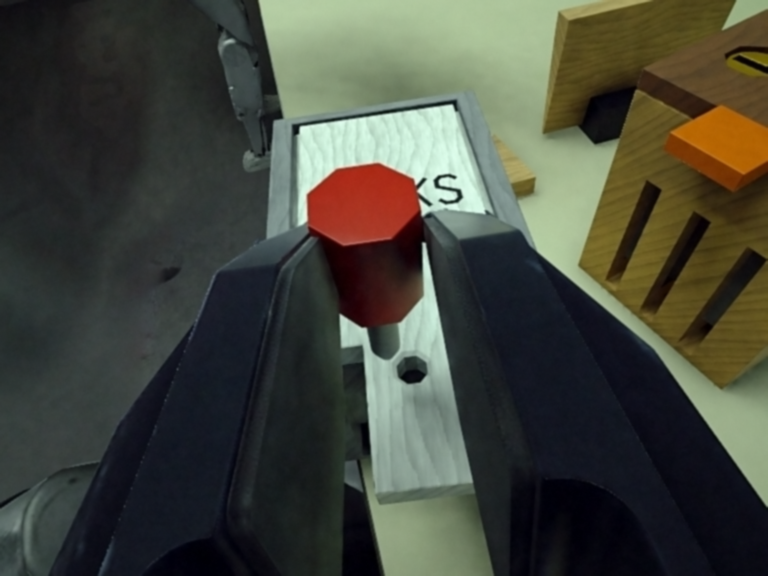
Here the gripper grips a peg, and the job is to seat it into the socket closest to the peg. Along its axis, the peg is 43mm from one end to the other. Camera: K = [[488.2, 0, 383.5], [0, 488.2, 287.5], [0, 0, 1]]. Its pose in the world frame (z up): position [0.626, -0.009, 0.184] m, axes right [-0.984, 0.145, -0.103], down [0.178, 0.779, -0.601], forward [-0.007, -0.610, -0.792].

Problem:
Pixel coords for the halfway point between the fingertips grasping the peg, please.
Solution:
(371, 248)
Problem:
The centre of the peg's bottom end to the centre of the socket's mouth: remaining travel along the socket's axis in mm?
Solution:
14.9 mm
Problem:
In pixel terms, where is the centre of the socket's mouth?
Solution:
(411, 367)
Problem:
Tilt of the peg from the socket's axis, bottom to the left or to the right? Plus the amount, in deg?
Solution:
Left, 1 deg
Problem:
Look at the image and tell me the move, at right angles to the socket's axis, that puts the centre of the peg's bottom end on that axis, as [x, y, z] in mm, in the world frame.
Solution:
[-5.0, -3.8, 0.0]
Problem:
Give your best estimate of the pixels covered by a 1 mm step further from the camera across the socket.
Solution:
3.8
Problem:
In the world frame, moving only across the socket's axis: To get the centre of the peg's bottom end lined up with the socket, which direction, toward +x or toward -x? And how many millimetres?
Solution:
-x, 5.0 mm
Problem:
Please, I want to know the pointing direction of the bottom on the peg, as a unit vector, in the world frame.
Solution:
[0.02, -0.02, -1.00]
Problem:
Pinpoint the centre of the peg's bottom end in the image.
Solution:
(386, 354)
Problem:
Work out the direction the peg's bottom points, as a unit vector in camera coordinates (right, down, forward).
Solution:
[0.08, 0.59, 0.81]
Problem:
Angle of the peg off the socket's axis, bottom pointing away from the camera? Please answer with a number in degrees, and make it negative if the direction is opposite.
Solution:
+1
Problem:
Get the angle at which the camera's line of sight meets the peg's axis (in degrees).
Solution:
29 deg
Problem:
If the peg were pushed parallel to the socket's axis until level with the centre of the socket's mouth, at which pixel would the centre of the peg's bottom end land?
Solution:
(393, 386)
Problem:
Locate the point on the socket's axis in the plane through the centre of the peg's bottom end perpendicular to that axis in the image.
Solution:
(407, 334)
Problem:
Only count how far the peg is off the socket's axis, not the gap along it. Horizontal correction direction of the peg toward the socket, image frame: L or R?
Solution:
R
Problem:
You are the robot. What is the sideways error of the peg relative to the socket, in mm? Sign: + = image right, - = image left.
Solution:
-4.9 mm
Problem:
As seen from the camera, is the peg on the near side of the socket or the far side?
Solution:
near
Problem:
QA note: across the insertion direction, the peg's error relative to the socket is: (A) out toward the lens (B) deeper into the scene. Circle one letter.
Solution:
A
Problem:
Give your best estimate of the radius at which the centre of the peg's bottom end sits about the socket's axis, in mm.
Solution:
6.3 mm
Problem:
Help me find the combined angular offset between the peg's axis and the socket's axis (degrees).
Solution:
2 deg
